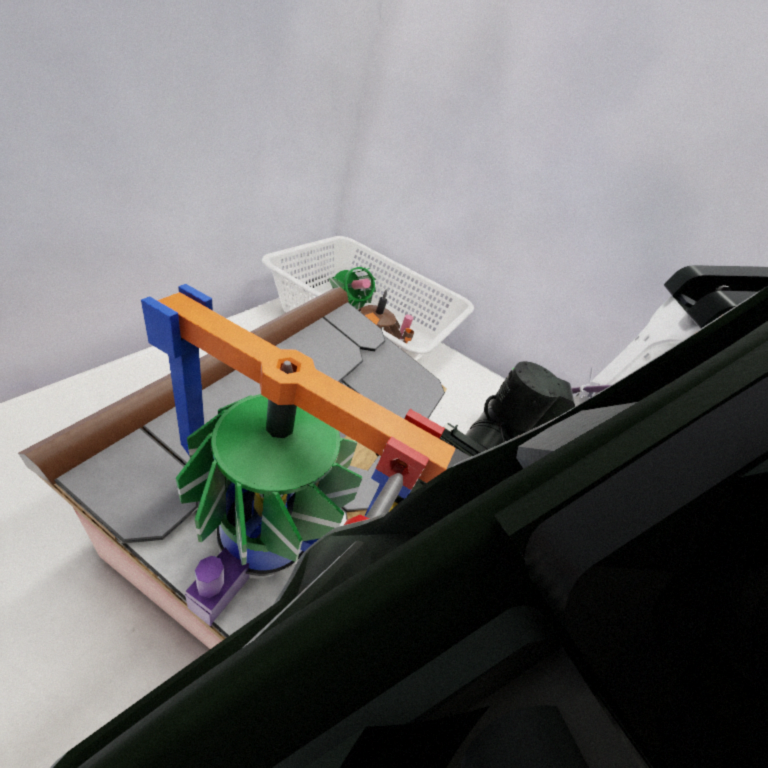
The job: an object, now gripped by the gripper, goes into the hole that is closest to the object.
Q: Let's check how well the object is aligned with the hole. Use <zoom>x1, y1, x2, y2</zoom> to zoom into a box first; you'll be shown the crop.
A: <zoom>360, 460, 490, 590</zoom>
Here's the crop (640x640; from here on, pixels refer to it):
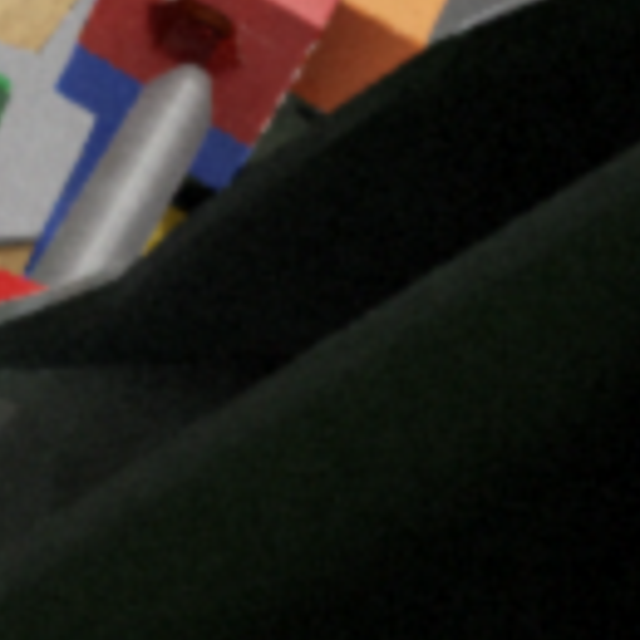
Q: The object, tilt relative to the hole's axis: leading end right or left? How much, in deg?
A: 0 degrees
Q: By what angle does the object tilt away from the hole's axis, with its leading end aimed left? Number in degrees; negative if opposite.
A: 0
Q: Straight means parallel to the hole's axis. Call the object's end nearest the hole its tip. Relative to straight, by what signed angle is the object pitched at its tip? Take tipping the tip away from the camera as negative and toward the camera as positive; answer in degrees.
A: -11°
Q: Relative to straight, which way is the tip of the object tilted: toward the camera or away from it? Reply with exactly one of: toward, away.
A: away
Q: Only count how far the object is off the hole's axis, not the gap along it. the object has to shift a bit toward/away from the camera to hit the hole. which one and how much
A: away, 3.0 mm
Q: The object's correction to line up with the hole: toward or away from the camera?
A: Away
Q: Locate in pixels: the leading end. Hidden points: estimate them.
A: (192, 80)
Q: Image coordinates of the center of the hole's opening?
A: (192, 35)
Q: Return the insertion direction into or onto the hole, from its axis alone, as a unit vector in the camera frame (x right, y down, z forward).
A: [0.43, -0.50, 0.75]
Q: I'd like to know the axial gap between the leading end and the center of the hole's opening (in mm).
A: 6.4
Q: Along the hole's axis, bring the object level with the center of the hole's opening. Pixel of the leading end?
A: (223, 27)
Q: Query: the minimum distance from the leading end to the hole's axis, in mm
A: 3.6
